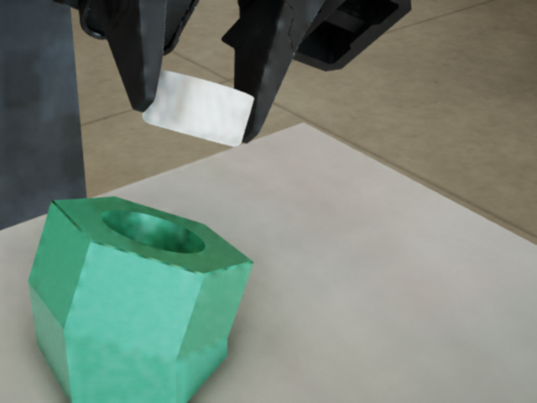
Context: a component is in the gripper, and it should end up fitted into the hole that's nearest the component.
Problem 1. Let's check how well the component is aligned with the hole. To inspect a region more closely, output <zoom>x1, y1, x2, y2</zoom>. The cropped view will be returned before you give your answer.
<zoom>20, 10, 310, 300</zoom>
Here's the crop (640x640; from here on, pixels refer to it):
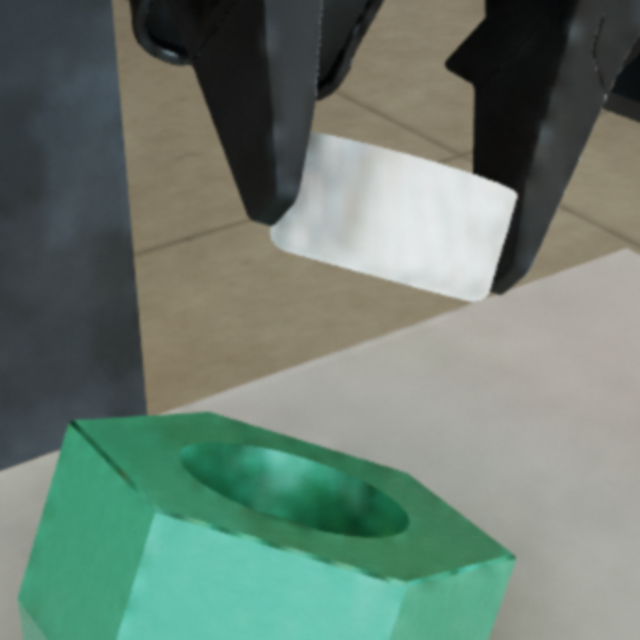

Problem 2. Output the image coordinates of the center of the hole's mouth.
(297, 488)

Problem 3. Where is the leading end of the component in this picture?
(378, 276)

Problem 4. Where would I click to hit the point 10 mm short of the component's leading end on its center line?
(394, 218)

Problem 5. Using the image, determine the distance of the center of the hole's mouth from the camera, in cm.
29.9 cm

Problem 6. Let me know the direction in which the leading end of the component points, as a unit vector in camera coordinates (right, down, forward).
[-0.26, 0.96, 0.05]

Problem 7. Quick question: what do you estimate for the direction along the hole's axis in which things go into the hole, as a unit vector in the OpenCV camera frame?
[-0.32, 0.93, 0.19]

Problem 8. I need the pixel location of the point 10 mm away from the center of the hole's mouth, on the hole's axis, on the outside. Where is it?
(315, 432)

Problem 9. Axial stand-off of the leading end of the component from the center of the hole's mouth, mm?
36.7 mm

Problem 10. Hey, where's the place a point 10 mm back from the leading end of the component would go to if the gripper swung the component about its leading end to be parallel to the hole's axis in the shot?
(396, 219)

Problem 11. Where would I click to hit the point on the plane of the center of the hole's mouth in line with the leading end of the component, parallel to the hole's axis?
(313, 479)

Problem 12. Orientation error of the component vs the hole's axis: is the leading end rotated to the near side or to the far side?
Near side

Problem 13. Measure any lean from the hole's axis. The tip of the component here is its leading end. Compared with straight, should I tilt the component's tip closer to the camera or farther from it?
Farther from the camera.

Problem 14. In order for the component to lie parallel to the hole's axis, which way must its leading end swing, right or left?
Left

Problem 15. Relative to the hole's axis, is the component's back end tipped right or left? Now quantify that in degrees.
3° left

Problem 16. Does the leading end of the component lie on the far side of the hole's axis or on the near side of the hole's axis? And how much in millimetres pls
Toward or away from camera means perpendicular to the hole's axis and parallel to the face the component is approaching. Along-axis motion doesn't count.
8.4 mm to the far side

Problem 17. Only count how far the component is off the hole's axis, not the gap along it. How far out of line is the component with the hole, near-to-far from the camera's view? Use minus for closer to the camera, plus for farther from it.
+8.4 mm
